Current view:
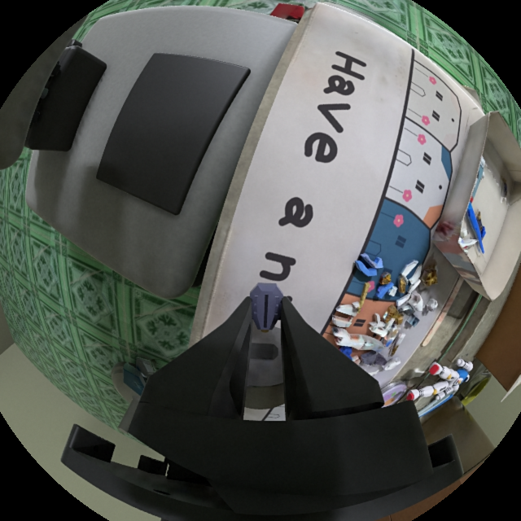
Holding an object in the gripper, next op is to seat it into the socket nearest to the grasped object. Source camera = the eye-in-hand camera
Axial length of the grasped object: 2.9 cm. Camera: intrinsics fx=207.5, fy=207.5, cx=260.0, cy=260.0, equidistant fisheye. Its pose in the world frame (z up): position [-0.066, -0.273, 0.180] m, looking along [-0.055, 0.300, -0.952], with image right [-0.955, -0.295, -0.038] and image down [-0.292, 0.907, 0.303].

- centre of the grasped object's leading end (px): (264, 330)
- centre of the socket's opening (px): (260, 350)
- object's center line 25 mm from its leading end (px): (266, 290)
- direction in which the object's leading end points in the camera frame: [-0.03, 0.97, 0.22]
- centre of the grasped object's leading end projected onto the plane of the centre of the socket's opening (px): (263, 353)
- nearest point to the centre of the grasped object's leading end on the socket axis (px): (261, 327)
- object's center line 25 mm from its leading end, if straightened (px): (266, 292)
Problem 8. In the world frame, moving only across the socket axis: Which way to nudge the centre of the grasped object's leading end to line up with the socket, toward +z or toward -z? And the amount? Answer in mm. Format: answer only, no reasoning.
-z, 2.7 mm
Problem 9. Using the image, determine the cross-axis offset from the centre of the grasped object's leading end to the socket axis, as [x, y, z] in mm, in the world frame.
[1.9, 0.5, -2.7]
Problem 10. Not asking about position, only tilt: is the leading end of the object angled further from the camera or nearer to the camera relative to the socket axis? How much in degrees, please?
nearer, 5°
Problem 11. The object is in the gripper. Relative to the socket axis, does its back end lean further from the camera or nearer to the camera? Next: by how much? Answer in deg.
further, 5°
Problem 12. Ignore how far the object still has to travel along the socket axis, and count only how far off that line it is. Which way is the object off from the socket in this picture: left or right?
right
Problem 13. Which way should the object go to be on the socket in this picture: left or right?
left
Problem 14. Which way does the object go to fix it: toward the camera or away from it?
Away from the camera, 2.7 mm.
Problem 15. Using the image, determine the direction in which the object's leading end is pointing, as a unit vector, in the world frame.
[-0.27, 0.96, 0.09]
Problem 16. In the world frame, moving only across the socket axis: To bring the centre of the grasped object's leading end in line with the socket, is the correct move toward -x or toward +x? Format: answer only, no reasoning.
+x
